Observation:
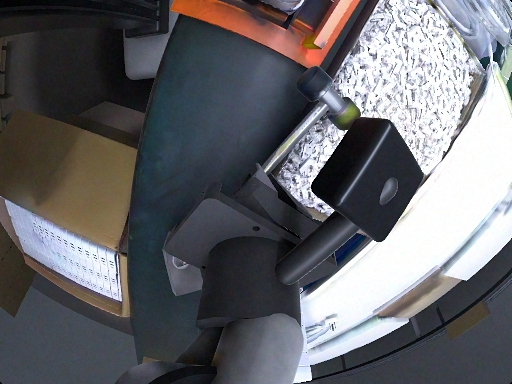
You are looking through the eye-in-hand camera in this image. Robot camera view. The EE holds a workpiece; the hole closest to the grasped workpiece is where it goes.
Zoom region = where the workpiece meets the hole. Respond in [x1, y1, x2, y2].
[140, 200, 240, 300]
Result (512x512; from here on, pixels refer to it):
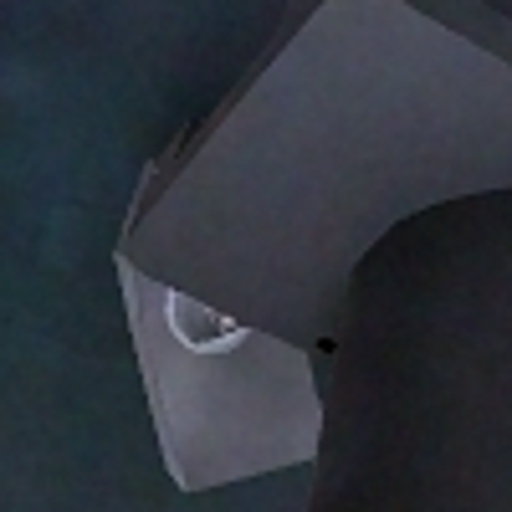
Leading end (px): [223, 316]
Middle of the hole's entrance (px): [211, 308]
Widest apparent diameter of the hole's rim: 77 px
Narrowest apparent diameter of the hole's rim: 75 px
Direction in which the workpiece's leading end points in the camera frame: [-0.63, 0.67, 0.40]
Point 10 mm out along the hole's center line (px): [219, 312]
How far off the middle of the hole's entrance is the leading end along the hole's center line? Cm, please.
Can't tell exactly from nearly end-on: probably 0 to 2 cm. A look from the side would settle it.
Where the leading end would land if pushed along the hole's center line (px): [211, 311]
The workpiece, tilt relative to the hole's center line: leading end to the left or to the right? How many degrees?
Unclear from this view: probably between 38.0° left and 38.0° right. I'd look again from closer, or from another side.
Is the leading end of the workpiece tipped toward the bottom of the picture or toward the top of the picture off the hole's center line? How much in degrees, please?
Unclear from this view: somewhere between 21.0° down and 96.0° down. A closer look or another angle would help.
